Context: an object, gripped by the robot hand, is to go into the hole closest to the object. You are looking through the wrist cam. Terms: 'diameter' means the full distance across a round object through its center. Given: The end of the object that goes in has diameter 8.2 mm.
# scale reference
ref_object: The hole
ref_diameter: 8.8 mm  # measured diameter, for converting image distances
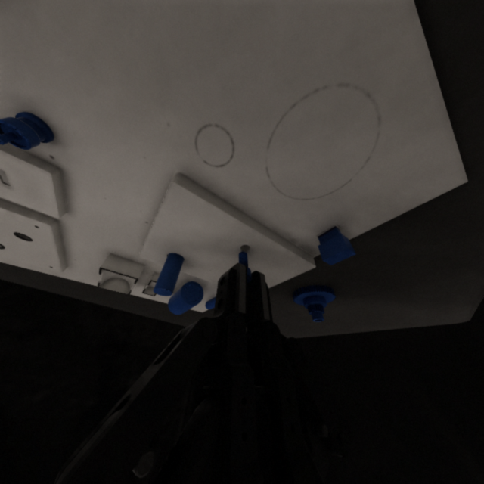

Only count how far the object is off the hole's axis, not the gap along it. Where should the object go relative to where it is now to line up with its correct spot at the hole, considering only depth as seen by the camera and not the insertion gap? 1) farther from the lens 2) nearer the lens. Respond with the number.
2
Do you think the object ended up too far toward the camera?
No
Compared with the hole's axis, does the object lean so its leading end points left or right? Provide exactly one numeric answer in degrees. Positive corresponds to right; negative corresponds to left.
-3.8
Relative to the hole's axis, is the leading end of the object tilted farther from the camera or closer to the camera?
farther
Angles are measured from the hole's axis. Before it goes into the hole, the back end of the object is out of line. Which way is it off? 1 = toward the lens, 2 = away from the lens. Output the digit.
1
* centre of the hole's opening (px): (245,248)
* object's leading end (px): (242,254)
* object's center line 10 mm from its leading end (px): (243,262)
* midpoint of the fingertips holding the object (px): (244,280)
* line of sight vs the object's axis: 43.8°
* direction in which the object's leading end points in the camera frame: [-0.03, -0.63, 0.77]
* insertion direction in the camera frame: [0.04, -0.76, 0.65]
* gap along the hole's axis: 1.7 mm
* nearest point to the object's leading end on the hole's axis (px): (245,249)
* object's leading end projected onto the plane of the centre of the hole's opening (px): (243,252)
